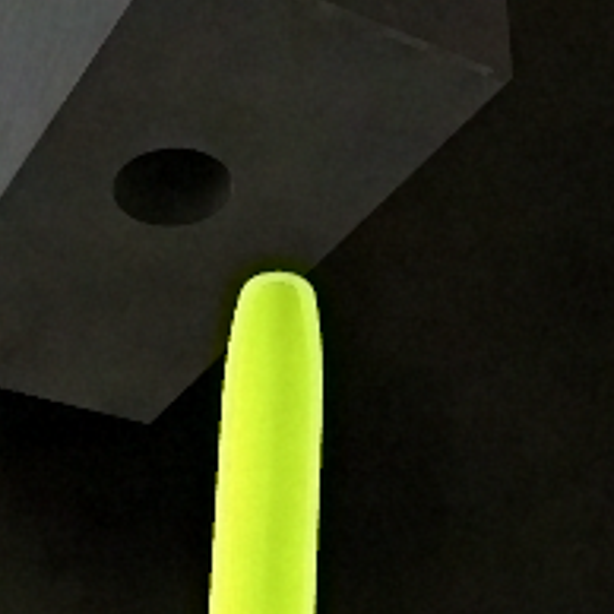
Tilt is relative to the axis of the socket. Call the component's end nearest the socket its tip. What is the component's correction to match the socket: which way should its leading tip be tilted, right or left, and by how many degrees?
Left, 4.5 degrees
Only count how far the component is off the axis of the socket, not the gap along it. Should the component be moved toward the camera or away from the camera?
toward the camera
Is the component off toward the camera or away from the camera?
away from the camera
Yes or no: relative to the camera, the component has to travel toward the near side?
Yes
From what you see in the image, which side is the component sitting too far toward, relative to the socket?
The right
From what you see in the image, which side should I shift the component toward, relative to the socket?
The left
